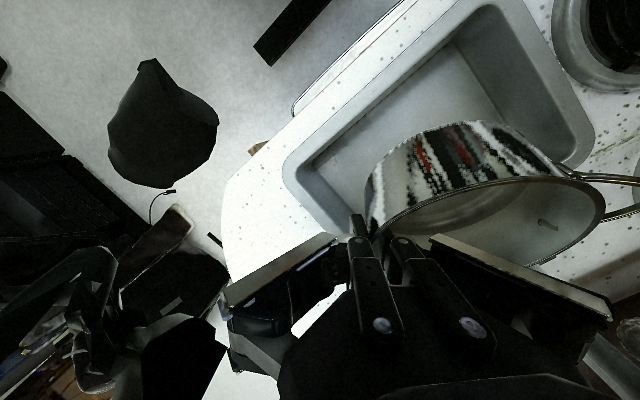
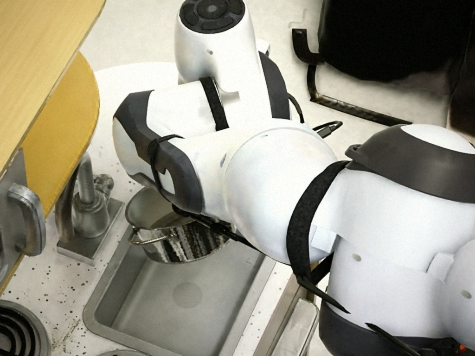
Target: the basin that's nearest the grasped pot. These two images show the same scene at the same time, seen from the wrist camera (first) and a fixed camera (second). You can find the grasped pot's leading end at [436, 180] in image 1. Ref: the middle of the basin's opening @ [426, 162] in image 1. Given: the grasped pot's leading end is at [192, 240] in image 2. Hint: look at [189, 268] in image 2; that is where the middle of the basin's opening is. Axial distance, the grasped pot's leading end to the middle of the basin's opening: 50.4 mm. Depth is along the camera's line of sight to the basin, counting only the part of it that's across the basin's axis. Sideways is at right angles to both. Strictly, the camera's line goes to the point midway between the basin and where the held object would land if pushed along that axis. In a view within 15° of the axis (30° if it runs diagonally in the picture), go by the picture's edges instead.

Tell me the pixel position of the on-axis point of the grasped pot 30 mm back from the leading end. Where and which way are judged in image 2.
[185, 219]
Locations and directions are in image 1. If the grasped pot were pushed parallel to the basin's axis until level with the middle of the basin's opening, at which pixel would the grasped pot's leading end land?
[417, 167]
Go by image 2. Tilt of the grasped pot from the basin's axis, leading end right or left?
right
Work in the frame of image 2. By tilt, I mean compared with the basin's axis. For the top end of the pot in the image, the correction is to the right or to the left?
right
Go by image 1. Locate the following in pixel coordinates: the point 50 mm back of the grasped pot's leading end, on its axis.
[459, 234]
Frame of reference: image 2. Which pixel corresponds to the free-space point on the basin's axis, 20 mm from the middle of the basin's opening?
[189, 259]
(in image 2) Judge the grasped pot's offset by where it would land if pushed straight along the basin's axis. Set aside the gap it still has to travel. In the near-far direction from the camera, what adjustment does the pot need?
Move it nearer the camera.
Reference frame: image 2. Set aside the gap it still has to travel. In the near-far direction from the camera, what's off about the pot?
It's too far from the camera.
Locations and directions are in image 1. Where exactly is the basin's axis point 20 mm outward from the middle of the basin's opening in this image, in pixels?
[433, 166]
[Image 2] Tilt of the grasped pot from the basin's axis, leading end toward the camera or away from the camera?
toward
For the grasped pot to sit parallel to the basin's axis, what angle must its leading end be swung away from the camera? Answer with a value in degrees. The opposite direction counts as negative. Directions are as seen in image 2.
27
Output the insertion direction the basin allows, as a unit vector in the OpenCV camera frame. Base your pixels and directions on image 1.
[0.09, -0.33, 0.94]
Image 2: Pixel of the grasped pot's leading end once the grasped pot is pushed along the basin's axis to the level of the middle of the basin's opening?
[192, 262]
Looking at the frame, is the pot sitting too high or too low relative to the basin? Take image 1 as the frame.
Too low
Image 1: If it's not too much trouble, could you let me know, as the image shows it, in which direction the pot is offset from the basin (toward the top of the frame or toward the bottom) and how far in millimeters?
Toward the bottom of the frame, 8 mm
